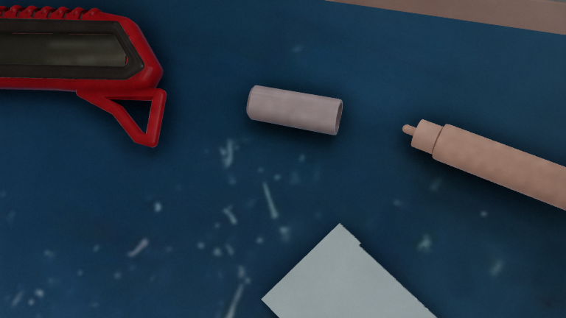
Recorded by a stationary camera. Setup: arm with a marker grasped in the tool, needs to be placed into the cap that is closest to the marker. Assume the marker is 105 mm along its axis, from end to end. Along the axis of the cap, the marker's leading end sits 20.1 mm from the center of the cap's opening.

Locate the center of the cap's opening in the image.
(338, 117)
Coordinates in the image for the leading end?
(402, 127)
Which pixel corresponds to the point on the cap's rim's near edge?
(336, 117)
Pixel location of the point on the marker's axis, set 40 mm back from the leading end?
(532, 176)
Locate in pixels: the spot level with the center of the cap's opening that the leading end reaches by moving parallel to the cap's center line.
(339, 116)
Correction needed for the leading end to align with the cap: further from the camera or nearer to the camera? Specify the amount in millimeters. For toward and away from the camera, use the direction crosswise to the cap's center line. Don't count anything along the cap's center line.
Unclear from this view: probably between 7.0 mm nearer and 4.0 mm further. I'd look again from closer, or from another side.
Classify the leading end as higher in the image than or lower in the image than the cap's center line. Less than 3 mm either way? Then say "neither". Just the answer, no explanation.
neither
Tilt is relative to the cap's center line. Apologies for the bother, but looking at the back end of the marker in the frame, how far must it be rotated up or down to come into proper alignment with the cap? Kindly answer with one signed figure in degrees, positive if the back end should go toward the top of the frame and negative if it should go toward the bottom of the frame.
+11°
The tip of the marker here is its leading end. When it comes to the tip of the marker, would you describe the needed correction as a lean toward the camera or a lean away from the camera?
Toward
